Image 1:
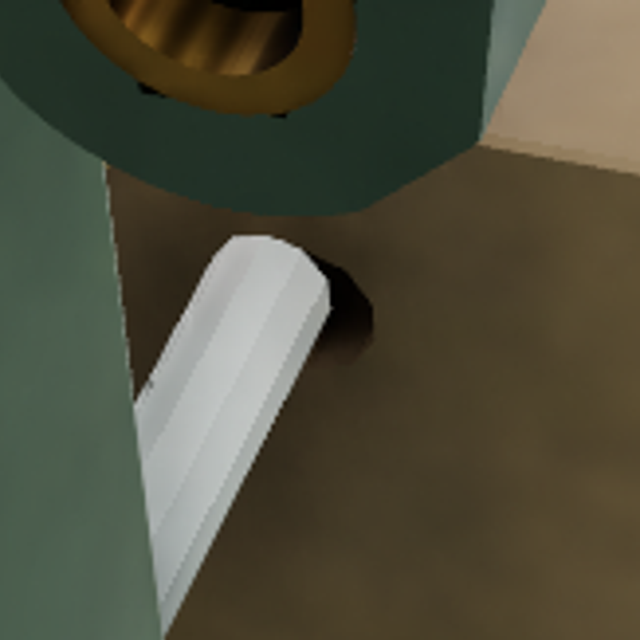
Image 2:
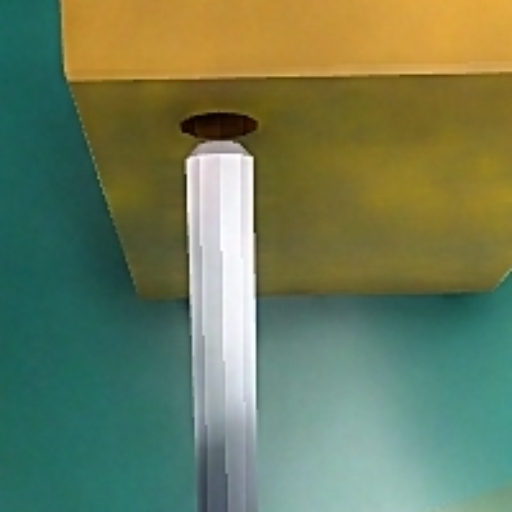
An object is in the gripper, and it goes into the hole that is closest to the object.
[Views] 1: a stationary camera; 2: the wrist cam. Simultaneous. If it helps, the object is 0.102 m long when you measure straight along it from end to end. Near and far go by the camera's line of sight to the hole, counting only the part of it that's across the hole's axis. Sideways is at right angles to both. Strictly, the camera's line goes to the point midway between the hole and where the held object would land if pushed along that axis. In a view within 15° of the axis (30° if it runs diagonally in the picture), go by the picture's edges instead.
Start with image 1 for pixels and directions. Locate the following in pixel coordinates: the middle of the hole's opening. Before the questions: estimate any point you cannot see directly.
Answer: (307, 310)

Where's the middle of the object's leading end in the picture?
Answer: (280, 267)

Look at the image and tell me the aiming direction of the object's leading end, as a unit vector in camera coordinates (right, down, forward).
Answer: [0.34, -0.79, 0.51]

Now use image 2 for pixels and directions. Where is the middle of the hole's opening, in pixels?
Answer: (218, 126)

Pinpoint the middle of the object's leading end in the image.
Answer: (219, 145)

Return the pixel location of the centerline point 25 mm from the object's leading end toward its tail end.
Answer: (226, 482)

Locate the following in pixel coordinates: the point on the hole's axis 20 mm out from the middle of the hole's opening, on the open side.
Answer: (224, 392)

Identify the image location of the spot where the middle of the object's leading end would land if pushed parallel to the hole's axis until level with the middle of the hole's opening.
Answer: (218, 108)

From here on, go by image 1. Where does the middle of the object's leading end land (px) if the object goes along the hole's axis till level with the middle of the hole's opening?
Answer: (301, 232)

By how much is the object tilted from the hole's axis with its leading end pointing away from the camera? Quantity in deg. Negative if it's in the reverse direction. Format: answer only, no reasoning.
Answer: -6

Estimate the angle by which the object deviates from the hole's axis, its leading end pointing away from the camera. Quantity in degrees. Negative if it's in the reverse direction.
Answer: -6

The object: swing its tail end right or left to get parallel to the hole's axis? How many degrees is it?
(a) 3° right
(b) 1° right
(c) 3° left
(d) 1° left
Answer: c

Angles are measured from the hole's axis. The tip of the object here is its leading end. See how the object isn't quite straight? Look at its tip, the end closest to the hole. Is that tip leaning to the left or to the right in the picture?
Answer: Left

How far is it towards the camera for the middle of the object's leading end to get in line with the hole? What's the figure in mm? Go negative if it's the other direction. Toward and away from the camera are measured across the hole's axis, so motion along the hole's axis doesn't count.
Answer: -3.7

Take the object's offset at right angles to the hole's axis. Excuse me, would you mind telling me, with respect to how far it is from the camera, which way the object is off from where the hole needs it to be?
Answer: Too near the camera

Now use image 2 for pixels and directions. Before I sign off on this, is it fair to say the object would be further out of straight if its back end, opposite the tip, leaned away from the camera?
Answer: Yes

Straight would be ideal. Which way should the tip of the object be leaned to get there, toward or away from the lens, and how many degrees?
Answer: Away from the lens, 6°
